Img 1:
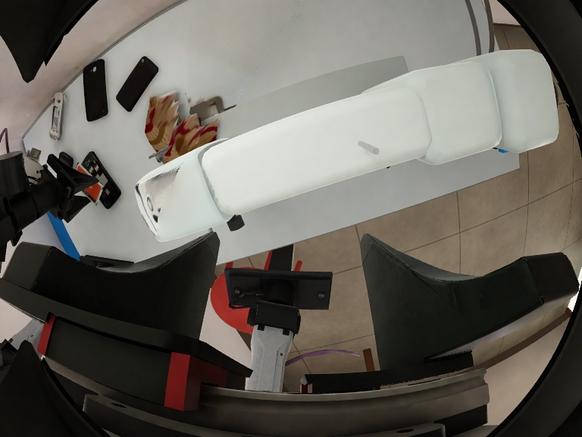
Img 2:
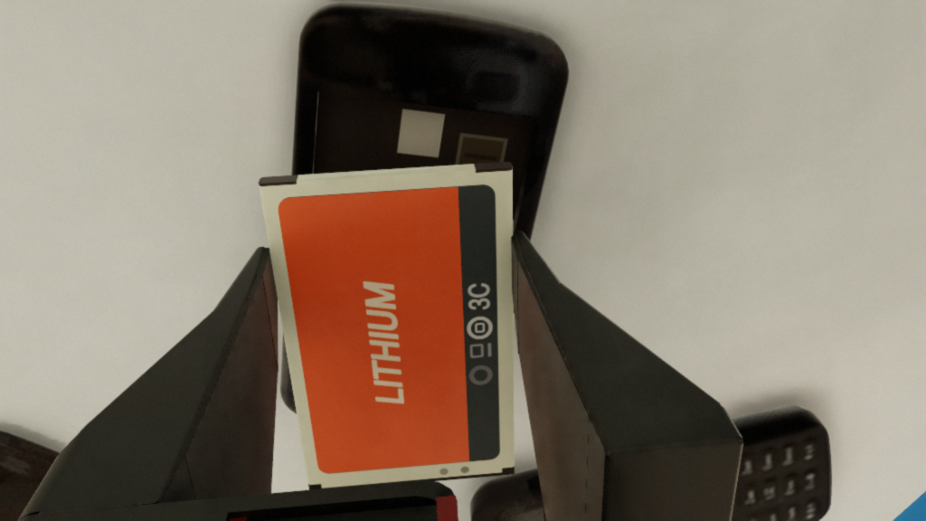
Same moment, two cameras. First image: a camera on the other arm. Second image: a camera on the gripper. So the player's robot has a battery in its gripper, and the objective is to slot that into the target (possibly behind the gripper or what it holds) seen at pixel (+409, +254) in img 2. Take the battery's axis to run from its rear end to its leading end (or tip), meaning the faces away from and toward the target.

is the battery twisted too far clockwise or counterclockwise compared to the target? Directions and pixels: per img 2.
counterclockwise
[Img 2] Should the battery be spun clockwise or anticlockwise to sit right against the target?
clockwise
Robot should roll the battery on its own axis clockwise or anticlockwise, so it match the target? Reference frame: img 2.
clockwise
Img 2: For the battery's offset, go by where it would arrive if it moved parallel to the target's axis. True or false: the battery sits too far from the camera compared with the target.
True
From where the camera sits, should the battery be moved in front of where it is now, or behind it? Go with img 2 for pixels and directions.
in front
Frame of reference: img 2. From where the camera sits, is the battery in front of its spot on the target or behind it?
behind
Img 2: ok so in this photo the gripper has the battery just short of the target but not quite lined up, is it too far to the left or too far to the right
too far to the left
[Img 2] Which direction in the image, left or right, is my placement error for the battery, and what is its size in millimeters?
Left, 2.9 mm
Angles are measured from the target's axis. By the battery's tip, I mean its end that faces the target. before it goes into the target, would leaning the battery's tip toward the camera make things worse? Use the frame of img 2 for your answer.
no
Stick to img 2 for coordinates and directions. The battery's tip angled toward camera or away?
away
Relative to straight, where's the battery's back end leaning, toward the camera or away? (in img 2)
It's leaning toward the camera.
